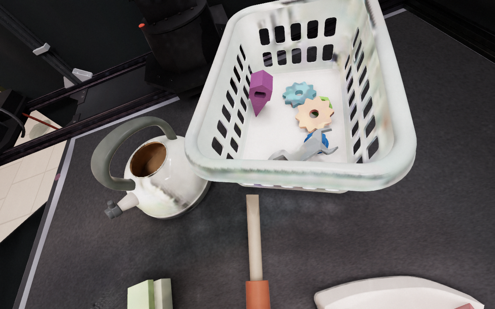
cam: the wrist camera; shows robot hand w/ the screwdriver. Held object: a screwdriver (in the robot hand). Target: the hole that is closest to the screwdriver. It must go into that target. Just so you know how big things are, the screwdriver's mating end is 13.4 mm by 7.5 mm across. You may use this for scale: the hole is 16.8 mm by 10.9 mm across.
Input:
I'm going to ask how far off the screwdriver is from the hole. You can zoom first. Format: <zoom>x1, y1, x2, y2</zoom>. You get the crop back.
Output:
<zoom>140, 80, 340, 280</zoom>
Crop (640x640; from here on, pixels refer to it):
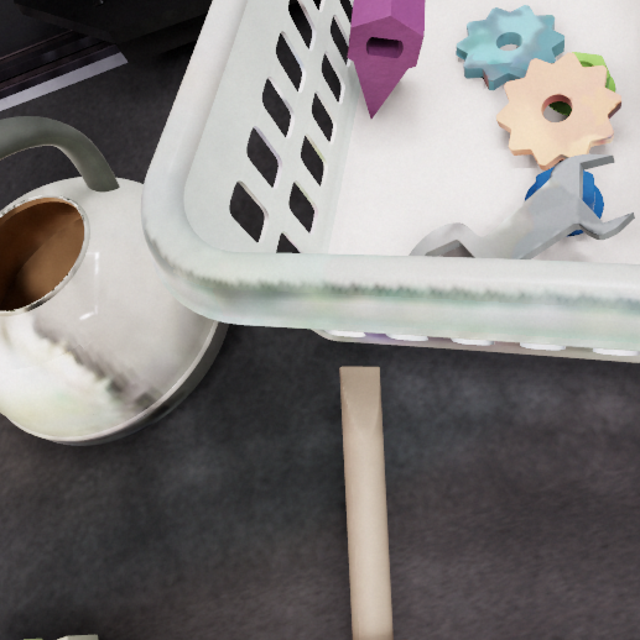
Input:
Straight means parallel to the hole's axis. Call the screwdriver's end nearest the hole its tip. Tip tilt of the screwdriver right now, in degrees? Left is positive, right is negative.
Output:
+7°
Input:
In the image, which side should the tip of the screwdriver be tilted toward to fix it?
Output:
Right
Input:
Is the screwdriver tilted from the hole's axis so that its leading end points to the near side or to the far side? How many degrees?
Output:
far side, 3 degrees
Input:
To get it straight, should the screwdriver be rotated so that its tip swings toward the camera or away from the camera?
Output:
Toward the camera
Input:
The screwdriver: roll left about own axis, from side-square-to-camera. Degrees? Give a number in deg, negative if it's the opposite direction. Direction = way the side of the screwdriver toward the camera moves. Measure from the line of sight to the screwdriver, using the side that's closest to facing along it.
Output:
-9
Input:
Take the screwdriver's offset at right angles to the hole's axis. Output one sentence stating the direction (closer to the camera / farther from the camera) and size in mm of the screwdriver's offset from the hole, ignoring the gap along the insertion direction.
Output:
The screwdriver is 2 mm closer to the camera.
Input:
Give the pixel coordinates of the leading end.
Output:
(359, 367)
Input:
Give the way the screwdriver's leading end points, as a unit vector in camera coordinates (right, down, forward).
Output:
[-0.03, -0.85, 0.53]
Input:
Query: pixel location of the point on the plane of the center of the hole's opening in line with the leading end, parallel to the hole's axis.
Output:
(383, 44)
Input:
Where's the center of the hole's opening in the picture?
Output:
(384, 47)
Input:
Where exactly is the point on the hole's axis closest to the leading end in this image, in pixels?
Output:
(360, 369)
